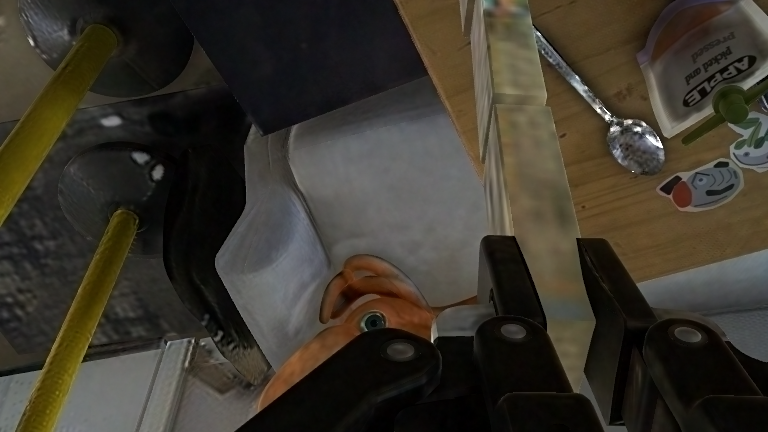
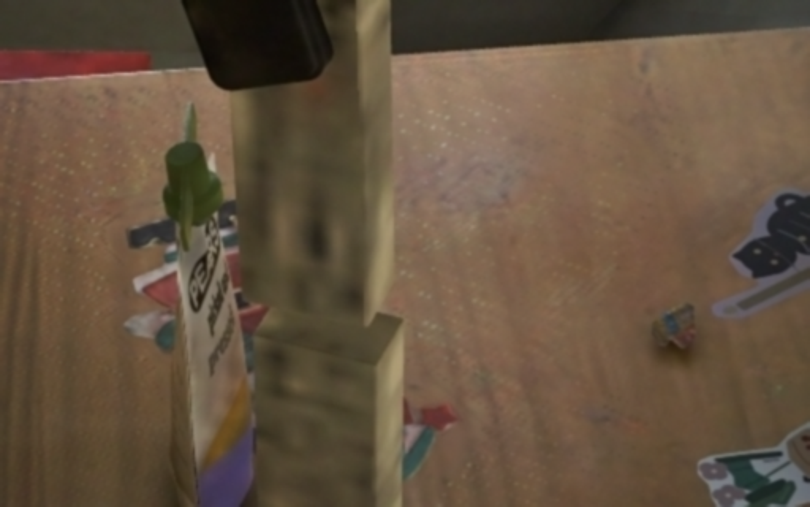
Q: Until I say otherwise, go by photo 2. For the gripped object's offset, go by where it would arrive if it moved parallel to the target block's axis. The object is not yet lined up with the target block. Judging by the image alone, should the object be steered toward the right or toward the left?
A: Toward the right

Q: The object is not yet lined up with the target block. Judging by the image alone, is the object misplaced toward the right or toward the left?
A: Toward the left

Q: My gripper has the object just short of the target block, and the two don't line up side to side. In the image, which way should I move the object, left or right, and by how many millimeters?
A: Right, 2 mm
